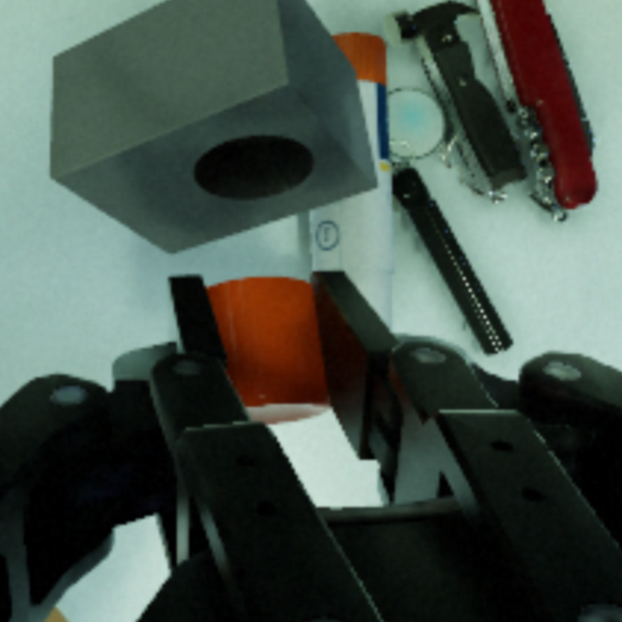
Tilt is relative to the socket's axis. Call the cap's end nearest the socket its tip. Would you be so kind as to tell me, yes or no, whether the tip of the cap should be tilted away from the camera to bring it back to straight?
Yes
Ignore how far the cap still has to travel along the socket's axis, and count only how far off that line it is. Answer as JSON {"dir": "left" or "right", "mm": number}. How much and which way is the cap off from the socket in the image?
{"dir": "left", "mm": 3.4}
